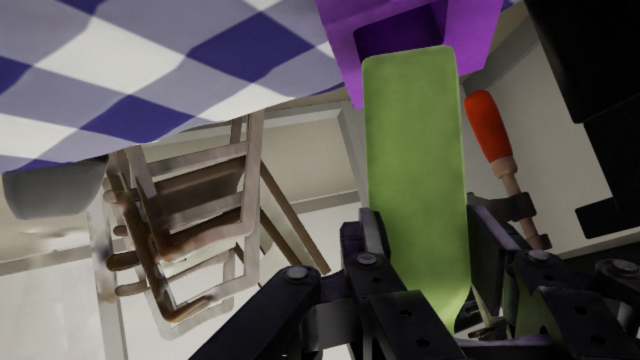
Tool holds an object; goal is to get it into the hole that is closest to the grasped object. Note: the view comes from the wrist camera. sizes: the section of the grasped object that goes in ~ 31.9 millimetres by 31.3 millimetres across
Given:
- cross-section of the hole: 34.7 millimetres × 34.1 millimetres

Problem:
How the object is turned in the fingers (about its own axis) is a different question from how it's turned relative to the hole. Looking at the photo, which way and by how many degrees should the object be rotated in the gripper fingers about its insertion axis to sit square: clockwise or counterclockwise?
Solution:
clockwise, 19°
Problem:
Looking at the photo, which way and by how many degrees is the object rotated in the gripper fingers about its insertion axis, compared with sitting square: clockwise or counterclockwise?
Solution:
counterclockwise, 19°
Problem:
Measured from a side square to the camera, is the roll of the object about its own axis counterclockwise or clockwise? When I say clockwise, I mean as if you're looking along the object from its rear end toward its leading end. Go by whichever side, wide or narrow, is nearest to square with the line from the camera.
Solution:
Counterclockwise
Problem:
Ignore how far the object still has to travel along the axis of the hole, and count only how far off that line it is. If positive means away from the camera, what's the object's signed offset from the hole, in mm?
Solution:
-2 mm
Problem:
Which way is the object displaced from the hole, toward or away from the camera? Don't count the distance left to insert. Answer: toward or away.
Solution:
toward
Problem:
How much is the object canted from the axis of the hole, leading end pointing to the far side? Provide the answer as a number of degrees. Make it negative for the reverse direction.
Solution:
-6
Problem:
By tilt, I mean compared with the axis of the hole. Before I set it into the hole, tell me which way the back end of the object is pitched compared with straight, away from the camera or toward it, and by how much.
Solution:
Away from the camera by 6°
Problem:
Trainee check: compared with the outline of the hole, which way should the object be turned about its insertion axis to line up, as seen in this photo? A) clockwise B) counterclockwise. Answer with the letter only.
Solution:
A
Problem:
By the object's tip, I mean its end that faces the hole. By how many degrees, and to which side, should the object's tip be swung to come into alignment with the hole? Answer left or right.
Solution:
14 degrees, left
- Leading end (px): (411,62)
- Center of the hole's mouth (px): (401,37)
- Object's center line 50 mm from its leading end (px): (419,196)
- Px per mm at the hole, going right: 2.7
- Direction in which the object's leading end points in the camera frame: [-0.04, -1.00, 0.09]
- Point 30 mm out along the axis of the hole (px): (425,108)
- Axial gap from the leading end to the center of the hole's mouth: 12 mm
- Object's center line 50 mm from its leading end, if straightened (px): (454,188)
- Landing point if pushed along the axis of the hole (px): (402,35)
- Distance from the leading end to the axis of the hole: 2 mm
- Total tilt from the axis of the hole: 16°
